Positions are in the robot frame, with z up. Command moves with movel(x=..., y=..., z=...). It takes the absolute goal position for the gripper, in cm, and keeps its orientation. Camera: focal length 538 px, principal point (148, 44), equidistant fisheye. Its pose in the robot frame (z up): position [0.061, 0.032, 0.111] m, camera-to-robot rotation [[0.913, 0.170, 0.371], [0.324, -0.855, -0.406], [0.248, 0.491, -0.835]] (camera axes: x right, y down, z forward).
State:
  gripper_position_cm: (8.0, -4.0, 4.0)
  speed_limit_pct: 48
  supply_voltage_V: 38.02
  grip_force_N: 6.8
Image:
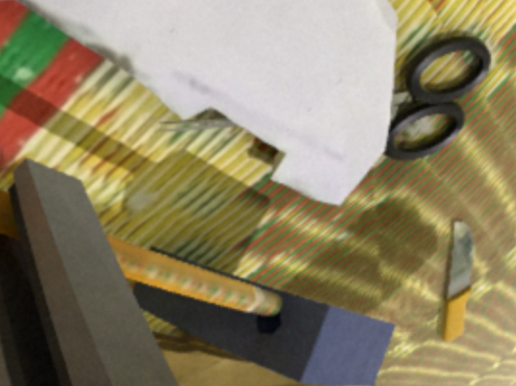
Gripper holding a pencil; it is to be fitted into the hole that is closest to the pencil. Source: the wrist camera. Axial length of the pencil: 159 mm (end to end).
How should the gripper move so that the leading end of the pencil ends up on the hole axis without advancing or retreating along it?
movel(x=7.8, y=-4.4, z=4.2)
